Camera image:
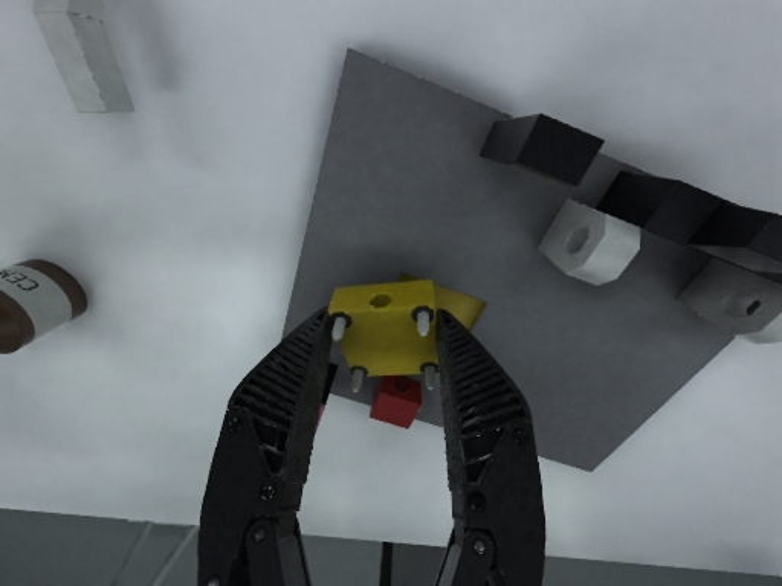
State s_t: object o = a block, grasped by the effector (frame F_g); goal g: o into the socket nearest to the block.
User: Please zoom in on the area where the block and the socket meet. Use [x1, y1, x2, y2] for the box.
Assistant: [210, 110, 550, 450]
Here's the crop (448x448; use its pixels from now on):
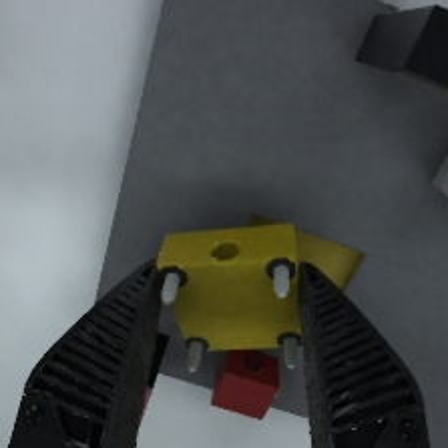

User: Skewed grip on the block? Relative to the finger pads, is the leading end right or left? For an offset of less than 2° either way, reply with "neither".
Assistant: neither

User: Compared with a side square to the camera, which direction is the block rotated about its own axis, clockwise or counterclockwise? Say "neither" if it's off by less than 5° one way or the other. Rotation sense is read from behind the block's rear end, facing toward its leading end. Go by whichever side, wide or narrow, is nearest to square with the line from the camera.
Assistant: Counterclockwise

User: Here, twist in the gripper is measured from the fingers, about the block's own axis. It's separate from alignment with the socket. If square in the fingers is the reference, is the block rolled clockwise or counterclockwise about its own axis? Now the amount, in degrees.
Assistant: Counterclockwise, 9°

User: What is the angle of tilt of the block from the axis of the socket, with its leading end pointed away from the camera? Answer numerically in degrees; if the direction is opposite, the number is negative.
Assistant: -12

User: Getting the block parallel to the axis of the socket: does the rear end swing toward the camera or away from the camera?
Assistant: Toward

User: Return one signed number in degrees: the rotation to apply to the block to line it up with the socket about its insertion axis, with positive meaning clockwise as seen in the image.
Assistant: 27

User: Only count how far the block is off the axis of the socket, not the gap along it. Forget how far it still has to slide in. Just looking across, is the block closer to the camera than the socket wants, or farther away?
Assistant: closer

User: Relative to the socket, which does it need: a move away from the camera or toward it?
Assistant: away
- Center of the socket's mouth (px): [287, 282]
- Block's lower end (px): [238, 273]
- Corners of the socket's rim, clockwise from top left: [252, 213], [367, 253], [316, 342], [214, 309]
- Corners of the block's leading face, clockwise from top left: [167, 232], [293, 221], [301, 310], [194, 315]
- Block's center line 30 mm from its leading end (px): [232, 335]
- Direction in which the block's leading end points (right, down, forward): [0.07, -0.62, 0.78]
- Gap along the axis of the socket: 6.9 mm
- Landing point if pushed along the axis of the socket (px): [239, 265]
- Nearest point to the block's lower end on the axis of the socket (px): [287, 292]
